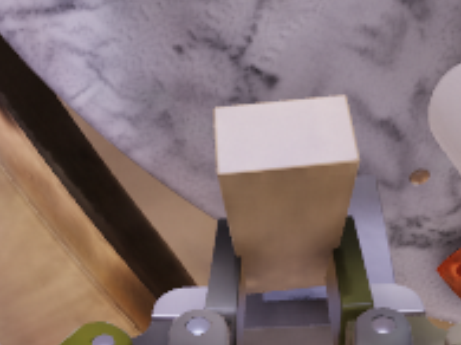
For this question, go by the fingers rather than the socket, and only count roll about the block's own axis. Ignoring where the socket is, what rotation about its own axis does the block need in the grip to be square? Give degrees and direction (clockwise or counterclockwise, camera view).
5.5° clockwise
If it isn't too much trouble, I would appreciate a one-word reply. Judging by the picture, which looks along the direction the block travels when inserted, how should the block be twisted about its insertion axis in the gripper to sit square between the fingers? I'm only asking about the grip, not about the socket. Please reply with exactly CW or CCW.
CW
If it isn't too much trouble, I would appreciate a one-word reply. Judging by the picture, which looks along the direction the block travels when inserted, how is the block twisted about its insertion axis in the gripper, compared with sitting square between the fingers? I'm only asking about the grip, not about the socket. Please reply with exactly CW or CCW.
CCW
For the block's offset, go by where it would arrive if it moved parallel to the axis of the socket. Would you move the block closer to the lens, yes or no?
No
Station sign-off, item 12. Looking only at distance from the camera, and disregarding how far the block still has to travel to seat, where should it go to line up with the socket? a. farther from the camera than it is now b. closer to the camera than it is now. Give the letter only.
a
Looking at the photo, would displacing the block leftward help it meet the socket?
No
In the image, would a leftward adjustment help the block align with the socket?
No
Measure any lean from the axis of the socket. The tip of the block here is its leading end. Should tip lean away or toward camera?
toward
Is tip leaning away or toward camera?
away
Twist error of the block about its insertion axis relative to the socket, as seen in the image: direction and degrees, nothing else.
counterclockwise 3.9°
